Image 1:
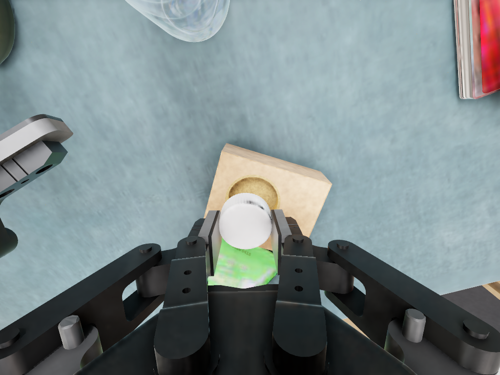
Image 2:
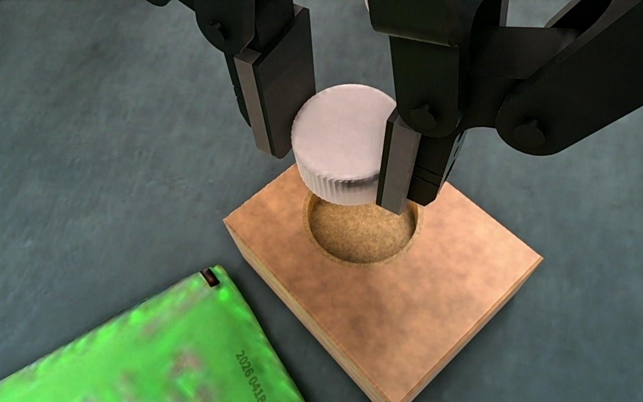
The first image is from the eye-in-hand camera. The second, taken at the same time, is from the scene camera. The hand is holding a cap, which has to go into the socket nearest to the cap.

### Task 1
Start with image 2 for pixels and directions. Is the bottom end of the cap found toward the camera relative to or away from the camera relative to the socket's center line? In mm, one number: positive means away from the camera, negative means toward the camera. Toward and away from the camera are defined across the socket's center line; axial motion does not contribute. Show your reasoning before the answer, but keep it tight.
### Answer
Image 2: leading end at (351, 159), socket at (362, 212)
Image 1: leading end at (245, 214), socket at (252, 201)
Let g be the gap along the axis, d the offset away from image 2's camera, and s the offset to the right in image 2
s ≈ -2.9 mm
In image 2 it looks 15.7 mm out along the axis: 0.47 g + 0.88 d + 0.02 s = 15.7
In image 1 it looks 8.6 mm out along the axis: 0.38 g - 0.79 d - 0.48 s = 8.6
Solving: g = 26.6 mm, d = 3.7 mm
Answer: 3.7

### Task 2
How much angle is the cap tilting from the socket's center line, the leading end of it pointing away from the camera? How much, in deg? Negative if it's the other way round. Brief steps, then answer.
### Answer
If it were straight, the cap would be seen about 34° from end-on
It's seen about 30° from end-on
Its back end leans 34 - 30 = 4° toward the camera, so its leading end points away from the camera
Answer: 4

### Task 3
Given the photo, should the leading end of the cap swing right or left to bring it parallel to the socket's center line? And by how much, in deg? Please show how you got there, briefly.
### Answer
Leading end at (351, 159)
10 mm back along its center line: (349, 141)
If it were straight, that would be at (350, 139)
The difference has a component of 0.5 px left
At about 3.58 px/mm, that's 0.5 / 3.58 = 0.1 mm
Its back end leans asin(0.1 / 10) = 1° that way, so its leading end points right
Answer: left, 1 deg

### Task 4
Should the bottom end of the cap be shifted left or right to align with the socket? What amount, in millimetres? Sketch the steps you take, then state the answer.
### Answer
Leading end at (351, 159), socket at (362, 212)
Gap along the axis ≈ 26.7 mm
Pushed straight in, it lands at (353, 202)
Its miss has a component of 8.6 px left
Scale that way ≈ 2.93 px/mm
Offset = 8.6 / 2.93 = 2.9 mm
Answer: right, 2.9 mm
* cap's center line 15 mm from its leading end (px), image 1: (245, 226)
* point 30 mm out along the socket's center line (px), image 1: (252, 219)
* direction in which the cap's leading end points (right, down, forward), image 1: [-0.01, -0.39, 0.92]
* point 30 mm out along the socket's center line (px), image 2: (361, 163)
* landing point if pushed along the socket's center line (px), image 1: (246, 199)

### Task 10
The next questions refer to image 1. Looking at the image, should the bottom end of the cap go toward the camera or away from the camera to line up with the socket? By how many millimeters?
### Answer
away, 1.6 mm

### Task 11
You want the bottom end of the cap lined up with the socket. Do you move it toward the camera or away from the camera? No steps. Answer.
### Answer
away

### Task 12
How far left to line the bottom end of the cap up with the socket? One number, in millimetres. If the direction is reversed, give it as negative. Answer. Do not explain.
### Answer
-4.5
